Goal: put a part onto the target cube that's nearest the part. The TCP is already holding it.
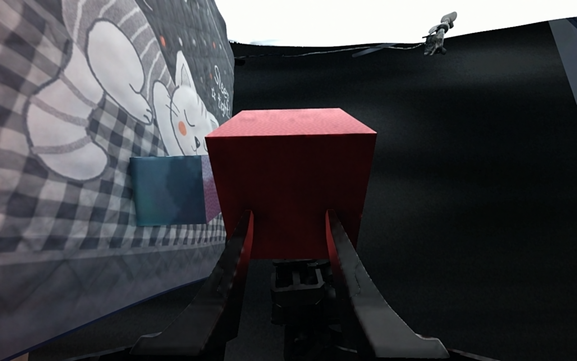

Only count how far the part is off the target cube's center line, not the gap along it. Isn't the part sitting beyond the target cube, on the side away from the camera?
No

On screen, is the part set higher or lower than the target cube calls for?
higher

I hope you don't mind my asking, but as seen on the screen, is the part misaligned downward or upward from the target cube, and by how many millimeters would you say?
Upward, 8 mm
